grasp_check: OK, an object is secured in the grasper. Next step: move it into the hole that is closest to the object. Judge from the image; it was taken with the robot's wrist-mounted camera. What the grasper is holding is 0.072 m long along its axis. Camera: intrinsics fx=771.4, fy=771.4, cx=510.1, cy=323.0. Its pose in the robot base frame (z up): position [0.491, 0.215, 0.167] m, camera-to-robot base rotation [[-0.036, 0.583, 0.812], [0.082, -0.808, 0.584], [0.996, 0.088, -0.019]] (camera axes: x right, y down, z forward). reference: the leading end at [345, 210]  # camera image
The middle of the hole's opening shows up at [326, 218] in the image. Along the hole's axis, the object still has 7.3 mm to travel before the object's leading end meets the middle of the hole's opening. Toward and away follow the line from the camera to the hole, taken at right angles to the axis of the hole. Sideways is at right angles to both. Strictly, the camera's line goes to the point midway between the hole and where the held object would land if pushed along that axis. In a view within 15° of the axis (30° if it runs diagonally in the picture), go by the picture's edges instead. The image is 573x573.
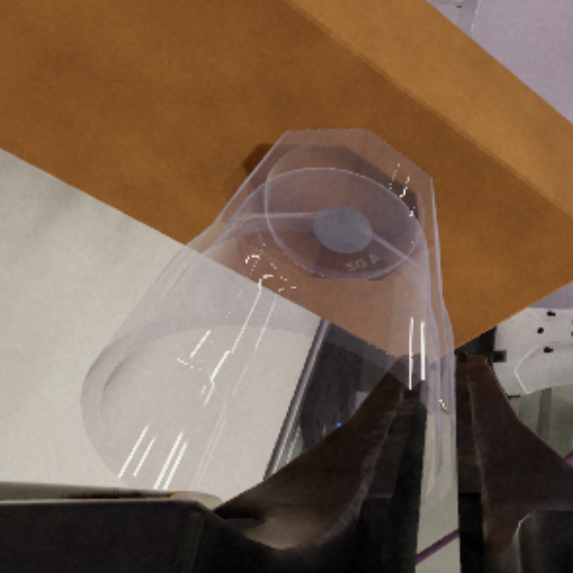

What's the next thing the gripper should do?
Tilt the object's back end 12° away from the camera, pivoting on its leading end. Shift the object 0.0039 m left and 0.0136 m away from the camera. Then slide it straight in.

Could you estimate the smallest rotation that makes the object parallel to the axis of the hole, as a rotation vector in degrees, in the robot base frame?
[4, 0, 12]

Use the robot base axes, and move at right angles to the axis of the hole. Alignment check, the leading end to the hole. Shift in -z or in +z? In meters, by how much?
0.0081 m -z

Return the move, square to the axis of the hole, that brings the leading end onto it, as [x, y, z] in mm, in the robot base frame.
[11.5, 0.0, -8.1]

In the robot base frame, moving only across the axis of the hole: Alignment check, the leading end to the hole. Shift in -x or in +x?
+x

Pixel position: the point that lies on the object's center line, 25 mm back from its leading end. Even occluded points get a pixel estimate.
[326, 276]

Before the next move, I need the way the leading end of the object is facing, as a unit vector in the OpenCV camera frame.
[0.01, -0.68, 0.73]

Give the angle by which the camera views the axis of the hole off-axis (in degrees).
49

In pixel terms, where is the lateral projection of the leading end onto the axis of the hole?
[319, 239]

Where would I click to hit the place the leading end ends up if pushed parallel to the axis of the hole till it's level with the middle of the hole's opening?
[351, 189]
